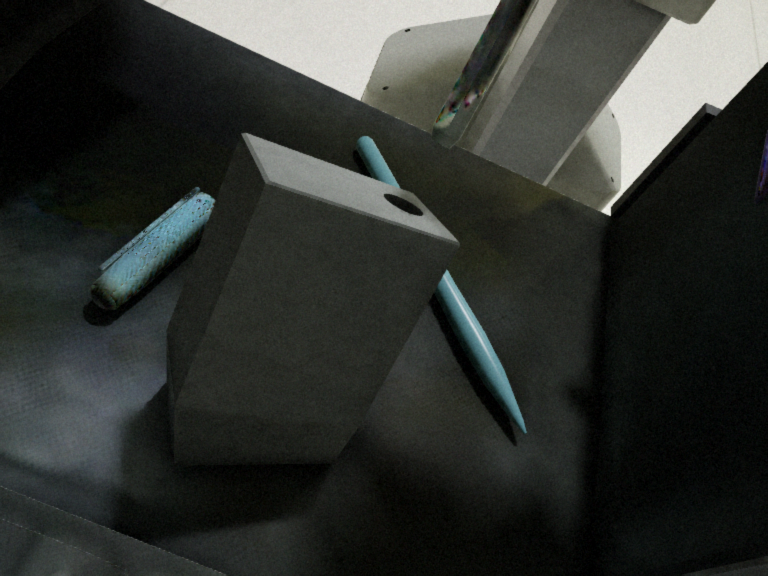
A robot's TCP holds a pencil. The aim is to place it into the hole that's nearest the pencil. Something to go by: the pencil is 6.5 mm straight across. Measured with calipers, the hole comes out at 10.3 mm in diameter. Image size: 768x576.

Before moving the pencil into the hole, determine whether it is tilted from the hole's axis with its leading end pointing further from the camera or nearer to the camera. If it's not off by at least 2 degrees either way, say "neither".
nearer

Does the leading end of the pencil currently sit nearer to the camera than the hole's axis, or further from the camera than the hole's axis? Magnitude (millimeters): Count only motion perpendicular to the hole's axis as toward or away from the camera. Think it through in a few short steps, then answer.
Leading end at (439, 144), hole at (403, 204)
Gap along the axis ≈ 16.7 mm
Pushed straight in, it lands at (405, 211)
Its miss has a component of 5.3 px nearer to the camera
Scale that way ≈ 1.04 px/mm
Offset = 5.3 / 1.04 = 5.1 mm
Answer: 5.1 mm nearer

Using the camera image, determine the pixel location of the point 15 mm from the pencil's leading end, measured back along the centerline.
(474, 80)

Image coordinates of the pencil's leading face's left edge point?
(428, 137)

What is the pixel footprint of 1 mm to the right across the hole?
4.3

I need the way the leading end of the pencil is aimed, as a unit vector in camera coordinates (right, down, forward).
[-0.47, 0.85, 0.23]

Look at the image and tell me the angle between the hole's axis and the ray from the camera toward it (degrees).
76

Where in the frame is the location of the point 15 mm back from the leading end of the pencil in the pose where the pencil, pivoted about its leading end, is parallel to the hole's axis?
(473, 78)

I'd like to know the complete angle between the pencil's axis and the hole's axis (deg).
8
